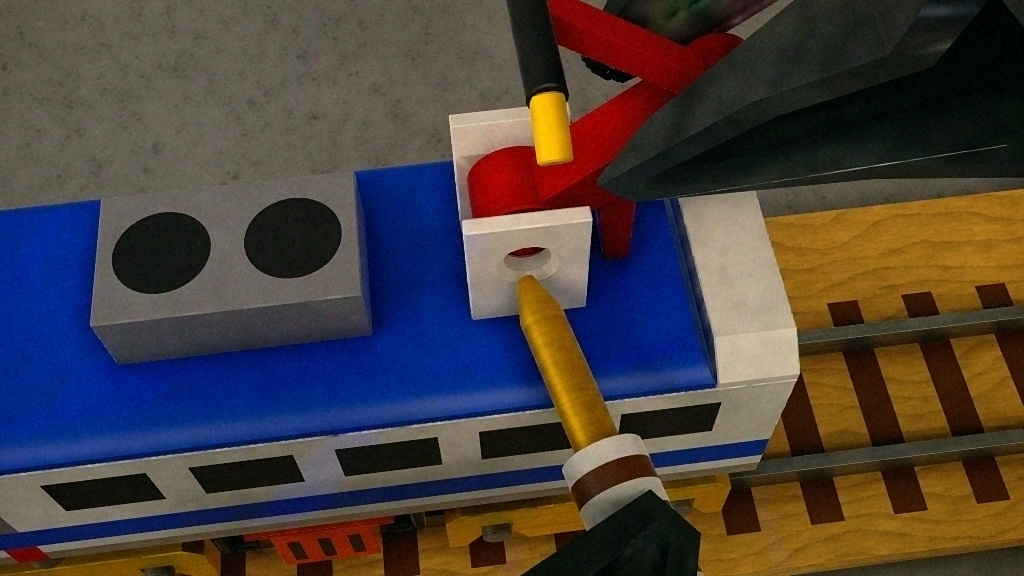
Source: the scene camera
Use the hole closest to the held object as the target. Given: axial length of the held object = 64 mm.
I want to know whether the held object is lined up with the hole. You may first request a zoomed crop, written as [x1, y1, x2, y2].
[380, 190, 650, 460]
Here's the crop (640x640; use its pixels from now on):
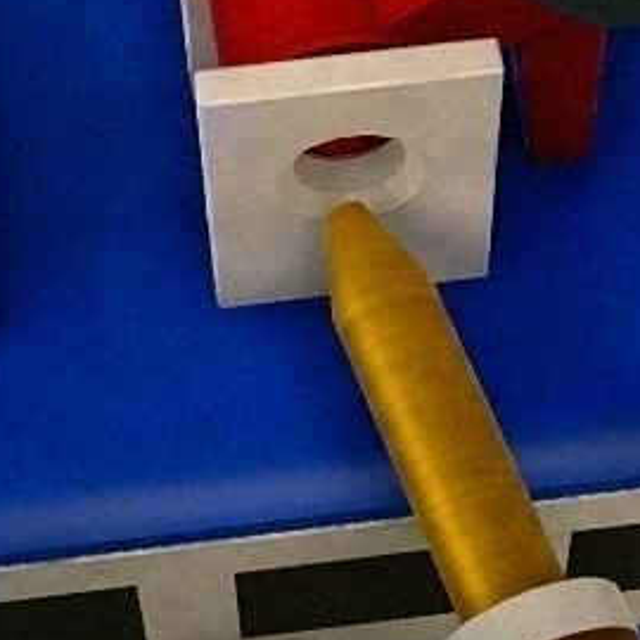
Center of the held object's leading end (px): [344, 213]
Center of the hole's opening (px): [352, 176]
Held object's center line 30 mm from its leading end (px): [494, 556]
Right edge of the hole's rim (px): [419, 165]
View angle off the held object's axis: 61°
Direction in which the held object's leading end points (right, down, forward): [-0.34, -0.81, 0.48]
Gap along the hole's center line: 0.0014 m
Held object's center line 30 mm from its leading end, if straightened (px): [400, 579]
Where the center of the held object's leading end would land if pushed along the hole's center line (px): [342, 197]
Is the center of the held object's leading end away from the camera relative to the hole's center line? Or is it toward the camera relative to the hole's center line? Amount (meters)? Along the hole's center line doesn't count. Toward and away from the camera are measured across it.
Away, 0.0029 m
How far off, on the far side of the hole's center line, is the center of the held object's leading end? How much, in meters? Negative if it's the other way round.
0.0029
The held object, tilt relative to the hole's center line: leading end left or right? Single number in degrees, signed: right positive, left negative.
-13
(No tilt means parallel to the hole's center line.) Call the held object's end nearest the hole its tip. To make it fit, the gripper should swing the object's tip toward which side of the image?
Right
